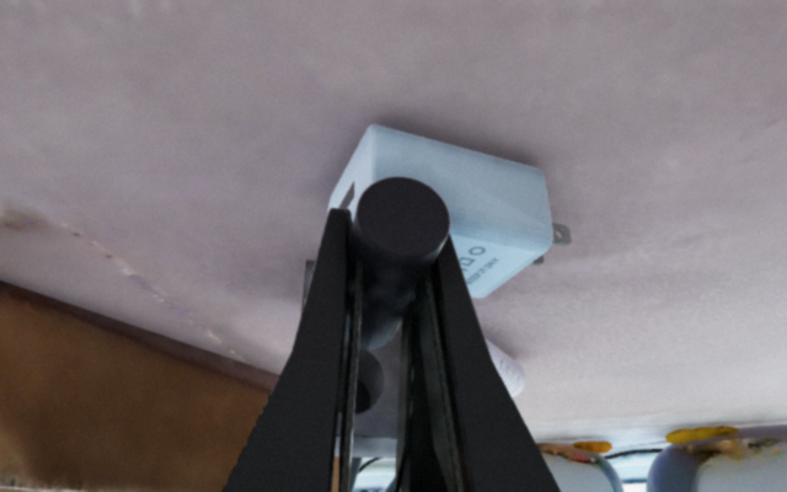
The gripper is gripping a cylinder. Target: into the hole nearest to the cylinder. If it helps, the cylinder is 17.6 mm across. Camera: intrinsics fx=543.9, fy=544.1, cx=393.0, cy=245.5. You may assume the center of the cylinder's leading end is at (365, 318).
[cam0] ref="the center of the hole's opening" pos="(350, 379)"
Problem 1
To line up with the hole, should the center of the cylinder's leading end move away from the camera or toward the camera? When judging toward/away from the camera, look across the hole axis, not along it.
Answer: Toward
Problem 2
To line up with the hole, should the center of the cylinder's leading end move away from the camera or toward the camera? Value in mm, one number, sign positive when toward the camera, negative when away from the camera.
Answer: 6
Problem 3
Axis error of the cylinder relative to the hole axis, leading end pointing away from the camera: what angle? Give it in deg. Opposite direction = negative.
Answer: -1
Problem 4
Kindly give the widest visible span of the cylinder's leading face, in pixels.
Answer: 67
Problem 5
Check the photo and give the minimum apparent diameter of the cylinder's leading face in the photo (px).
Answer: 62
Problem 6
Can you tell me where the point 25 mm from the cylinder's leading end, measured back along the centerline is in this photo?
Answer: (381, 276)
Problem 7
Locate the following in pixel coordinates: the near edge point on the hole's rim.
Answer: (337, 412)
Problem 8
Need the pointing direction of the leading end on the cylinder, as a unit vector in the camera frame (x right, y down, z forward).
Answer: [-0.19, 0.49, 0.85]
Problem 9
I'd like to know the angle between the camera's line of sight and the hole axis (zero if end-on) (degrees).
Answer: 16
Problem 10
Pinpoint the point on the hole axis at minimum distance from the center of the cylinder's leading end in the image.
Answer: (364, 342)
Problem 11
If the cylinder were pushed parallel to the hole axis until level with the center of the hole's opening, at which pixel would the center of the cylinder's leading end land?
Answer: (350, 358)
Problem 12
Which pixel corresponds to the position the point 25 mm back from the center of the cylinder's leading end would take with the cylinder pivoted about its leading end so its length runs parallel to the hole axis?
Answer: (380, 276)
